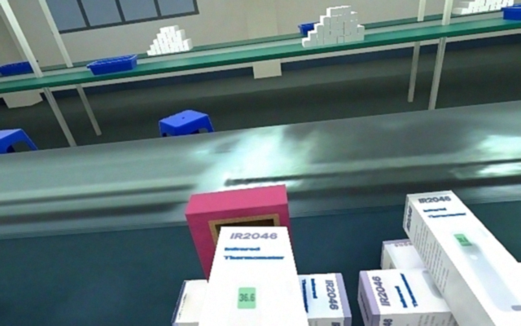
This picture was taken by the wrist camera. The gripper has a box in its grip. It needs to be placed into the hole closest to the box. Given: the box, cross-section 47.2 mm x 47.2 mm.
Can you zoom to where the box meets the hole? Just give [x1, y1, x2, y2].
[180, 96, 410, 326]
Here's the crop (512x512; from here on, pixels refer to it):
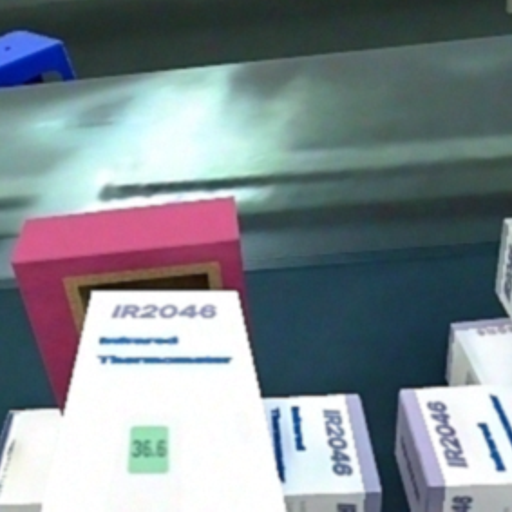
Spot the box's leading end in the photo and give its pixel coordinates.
(164, 353)
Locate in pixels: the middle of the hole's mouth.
(152, 328)
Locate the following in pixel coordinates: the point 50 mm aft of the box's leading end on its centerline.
(164, 461)
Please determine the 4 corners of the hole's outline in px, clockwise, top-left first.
(77, 286), (207, 272), (221, 366), (102, 377)
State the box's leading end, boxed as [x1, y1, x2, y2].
[92, 289, 236, 414]
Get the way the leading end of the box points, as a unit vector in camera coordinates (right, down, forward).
[-0.02, -0.26, 0.96]
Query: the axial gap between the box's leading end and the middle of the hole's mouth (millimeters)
25.4 mm
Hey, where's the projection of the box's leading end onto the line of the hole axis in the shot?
(149, 381)
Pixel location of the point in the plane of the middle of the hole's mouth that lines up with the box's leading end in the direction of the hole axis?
(166, 300)
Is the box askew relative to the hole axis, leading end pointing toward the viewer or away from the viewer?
Away
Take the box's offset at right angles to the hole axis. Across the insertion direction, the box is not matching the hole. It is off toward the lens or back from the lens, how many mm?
Toward the lens, 13.9 mm.
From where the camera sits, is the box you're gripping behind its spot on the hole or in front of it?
In front
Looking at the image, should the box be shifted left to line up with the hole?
Yes
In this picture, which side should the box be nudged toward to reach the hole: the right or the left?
It should be nudged toward the left.
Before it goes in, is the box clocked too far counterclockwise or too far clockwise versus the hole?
clockwise
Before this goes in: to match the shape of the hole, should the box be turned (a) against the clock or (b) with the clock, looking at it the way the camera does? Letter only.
a
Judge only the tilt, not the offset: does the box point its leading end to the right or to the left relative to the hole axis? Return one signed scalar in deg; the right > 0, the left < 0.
-1
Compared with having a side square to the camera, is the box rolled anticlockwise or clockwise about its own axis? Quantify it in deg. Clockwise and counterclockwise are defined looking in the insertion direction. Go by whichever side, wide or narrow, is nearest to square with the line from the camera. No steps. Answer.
0°
